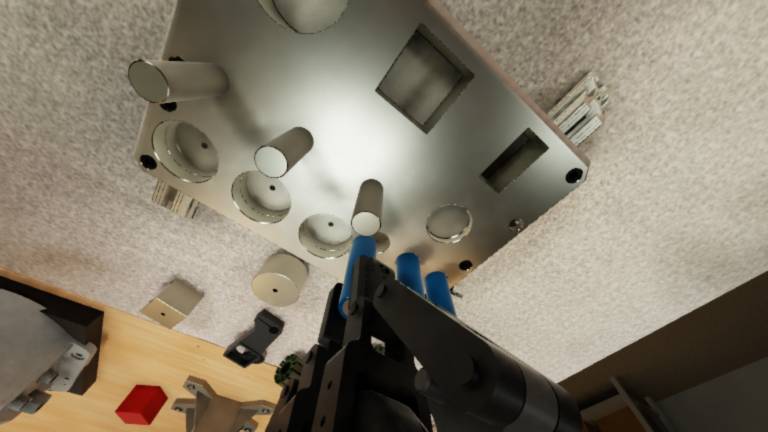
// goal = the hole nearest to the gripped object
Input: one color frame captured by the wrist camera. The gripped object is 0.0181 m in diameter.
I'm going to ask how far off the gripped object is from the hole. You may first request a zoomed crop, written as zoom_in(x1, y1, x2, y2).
zoom_in(310, 190, 410, 290)
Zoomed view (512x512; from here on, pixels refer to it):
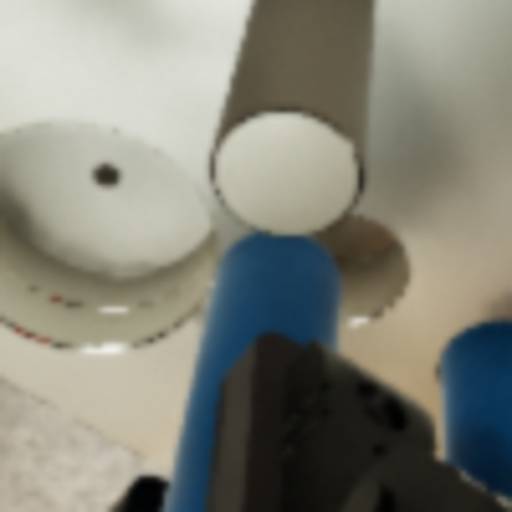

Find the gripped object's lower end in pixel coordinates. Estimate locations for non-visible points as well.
(278, 282)

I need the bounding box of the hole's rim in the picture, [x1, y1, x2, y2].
[280, 217, 407, 321]

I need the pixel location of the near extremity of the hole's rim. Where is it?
(350, 217)

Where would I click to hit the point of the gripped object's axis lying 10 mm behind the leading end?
(273, 319)

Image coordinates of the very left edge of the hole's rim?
(279, 263)

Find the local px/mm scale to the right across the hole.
6.9

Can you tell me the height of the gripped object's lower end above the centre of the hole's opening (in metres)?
0.0031

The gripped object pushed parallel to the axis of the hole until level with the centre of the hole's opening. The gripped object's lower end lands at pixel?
(280, 269)

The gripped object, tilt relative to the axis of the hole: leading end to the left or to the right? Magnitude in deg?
1° left

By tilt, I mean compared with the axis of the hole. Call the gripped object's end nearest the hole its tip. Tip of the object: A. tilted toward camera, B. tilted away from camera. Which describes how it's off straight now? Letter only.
B
